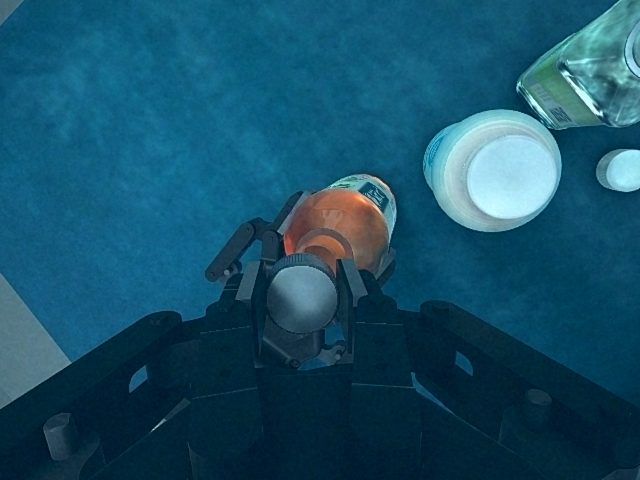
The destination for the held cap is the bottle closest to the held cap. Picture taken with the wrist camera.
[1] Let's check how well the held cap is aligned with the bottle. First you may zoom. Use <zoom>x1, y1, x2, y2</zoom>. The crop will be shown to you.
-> <zoom>250, 220, 370, 340</zoom>
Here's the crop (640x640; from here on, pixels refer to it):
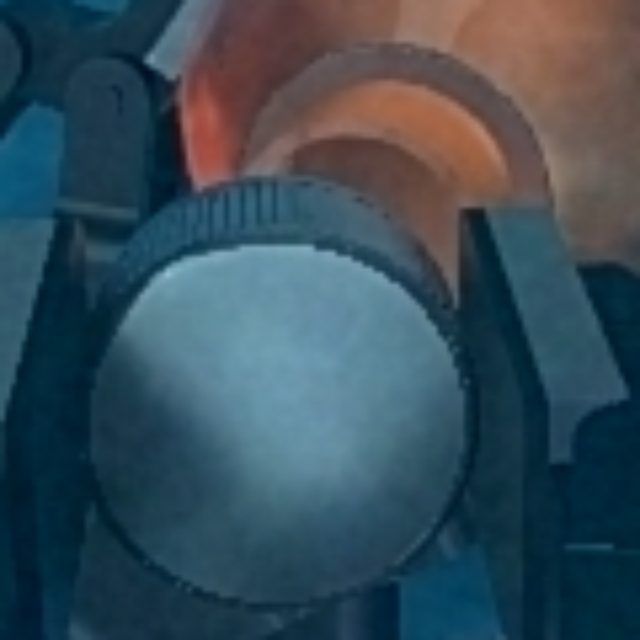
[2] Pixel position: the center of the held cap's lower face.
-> (275, 355)
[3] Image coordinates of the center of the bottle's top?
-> (354, 250)
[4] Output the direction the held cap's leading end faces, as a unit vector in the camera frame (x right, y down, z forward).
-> [-0.06, -0.19, 0.98]
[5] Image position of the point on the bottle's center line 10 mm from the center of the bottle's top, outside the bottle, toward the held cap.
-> (329, 283)
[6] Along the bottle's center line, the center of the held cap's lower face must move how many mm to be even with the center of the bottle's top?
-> 29 mm
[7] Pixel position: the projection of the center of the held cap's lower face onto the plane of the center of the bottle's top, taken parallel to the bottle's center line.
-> (355, 249)
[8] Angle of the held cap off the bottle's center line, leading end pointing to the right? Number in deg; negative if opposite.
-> -15.4
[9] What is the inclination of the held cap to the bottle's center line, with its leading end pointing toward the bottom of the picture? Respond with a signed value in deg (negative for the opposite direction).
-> 2.6
